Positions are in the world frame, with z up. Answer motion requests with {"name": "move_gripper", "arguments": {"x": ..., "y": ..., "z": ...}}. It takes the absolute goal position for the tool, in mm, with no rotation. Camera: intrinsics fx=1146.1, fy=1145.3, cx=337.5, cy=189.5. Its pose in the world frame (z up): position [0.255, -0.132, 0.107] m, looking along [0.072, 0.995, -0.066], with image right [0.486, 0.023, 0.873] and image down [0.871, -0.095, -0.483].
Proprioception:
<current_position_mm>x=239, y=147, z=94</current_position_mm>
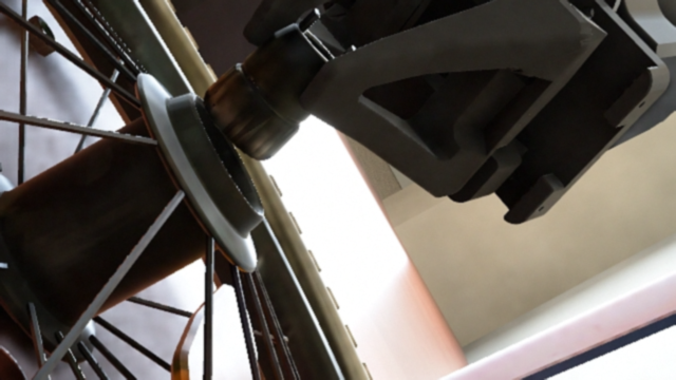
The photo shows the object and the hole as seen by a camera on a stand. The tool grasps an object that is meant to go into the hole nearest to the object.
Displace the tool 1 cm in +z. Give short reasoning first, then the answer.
Now at x=239, y=147, z=94
Move by x=0, y=0, z=10
x: 239 + 0 = 239
y: 147 + 0 = 147
z: 94 + 10 = 104
So: {"name": "move_gripper", "arguments": {"x": 239, "y": 147, "z": 104}}
